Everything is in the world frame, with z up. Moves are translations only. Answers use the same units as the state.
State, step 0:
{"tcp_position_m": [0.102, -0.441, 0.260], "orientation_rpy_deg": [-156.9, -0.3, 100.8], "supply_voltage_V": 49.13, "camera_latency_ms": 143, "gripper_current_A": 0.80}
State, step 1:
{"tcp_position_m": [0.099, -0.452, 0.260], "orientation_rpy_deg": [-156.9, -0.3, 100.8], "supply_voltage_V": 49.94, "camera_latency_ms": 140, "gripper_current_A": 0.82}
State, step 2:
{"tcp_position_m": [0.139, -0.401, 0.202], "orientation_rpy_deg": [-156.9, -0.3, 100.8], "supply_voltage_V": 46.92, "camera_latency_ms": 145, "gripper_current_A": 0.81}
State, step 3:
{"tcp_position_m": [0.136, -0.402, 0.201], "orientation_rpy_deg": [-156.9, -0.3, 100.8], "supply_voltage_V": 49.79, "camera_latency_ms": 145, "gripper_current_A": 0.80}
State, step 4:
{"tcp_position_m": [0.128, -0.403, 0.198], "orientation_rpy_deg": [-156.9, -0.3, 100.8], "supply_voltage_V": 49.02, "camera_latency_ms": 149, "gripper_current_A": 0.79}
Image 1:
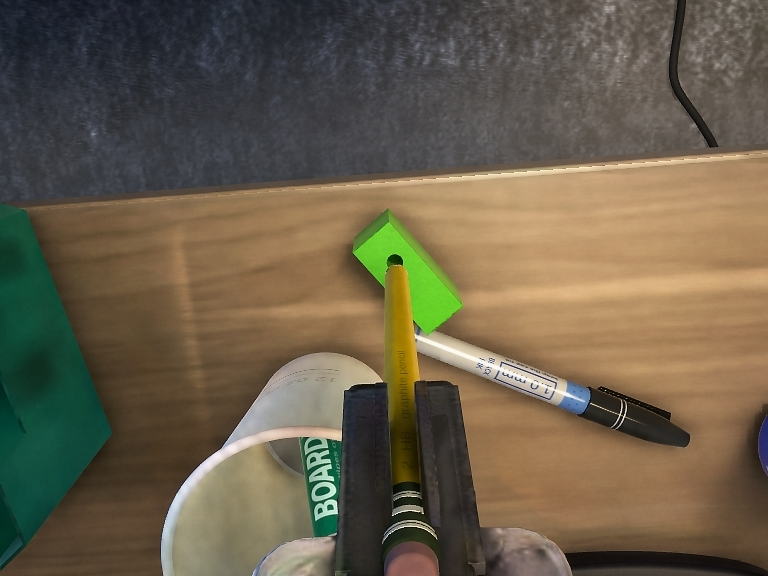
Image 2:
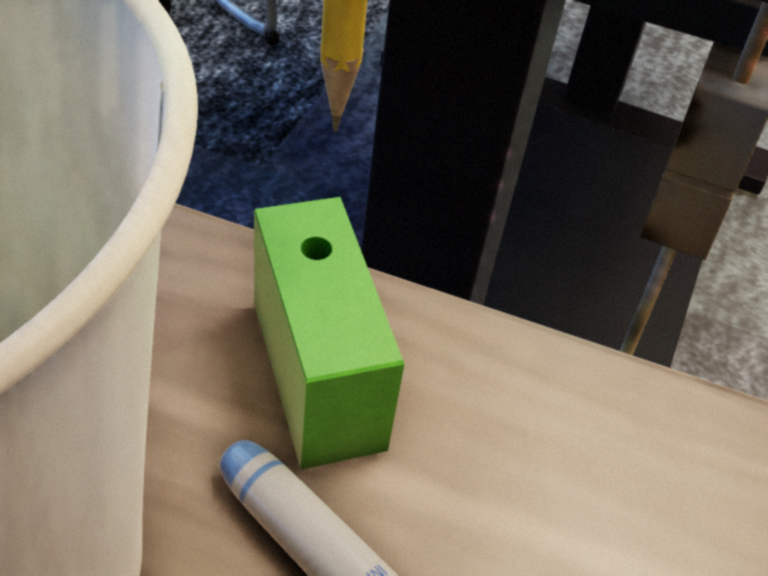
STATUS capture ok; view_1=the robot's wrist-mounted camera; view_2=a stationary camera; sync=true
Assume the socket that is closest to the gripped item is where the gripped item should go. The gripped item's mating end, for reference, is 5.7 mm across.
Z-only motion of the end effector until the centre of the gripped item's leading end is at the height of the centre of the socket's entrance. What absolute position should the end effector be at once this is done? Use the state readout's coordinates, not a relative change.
[0.128, -0.403, 0.172]
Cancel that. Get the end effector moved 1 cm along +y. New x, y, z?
[0.128, -0.393, 0.198]
